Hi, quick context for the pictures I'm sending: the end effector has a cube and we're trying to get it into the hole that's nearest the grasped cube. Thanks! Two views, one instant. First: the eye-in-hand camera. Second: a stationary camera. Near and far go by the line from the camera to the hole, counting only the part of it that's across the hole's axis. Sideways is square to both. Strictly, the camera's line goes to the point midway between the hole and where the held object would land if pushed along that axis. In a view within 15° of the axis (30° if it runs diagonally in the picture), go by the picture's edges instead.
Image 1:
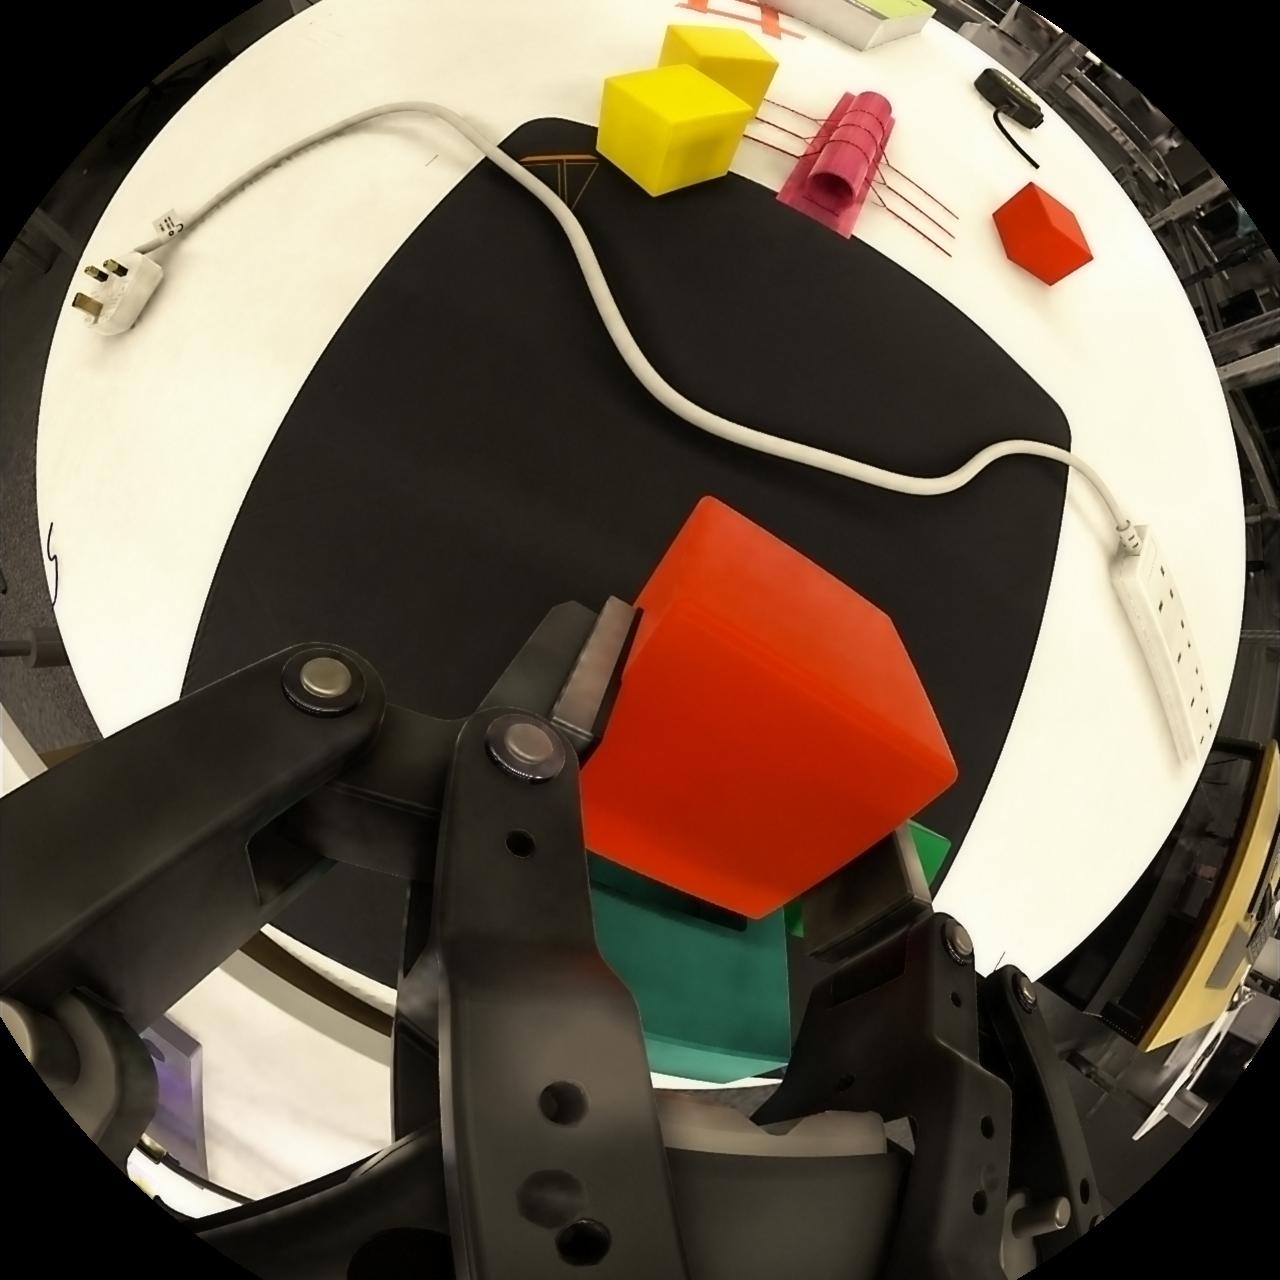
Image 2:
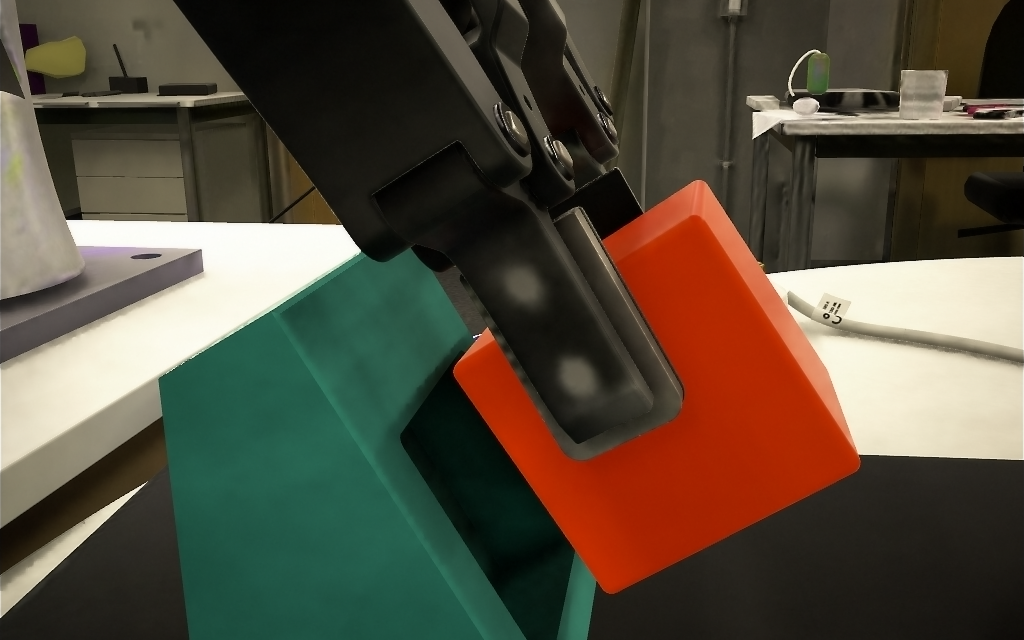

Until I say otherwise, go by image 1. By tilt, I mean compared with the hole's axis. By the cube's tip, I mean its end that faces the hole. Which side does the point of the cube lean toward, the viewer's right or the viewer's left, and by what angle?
The viewer's left, 3°

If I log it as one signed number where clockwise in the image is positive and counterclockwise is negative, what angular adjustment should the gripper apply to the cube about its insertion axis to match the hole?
-2°

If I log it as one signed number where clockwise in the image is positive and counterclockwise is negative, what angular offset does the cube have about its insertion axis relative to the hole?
2°

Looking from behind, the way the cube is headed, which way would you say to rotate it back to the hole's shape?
Counterclockwise.

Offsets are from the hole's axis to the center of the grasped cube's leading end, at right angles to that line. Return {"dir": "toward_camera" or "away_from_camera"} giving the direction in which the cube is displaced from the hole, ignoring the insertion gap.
{"dir": "toward_camera"}

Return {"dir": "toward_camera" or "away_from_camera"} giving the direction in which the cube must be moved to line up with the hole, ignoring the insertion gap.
{"dir": "away_from_camera"}

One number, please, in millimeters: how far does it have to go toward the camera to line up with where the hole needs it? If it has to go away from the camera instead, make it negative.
-6.3 mm

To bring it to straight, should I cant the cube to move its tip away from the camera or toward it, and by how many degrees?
Tip toward the camera, 3°

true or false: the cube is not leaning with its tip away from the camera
false

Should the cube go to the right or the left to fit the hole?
It should go to the right.

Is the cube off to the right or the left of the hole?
It's off to the left.

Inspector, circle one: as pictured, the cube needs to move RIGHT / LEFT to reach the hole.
Right
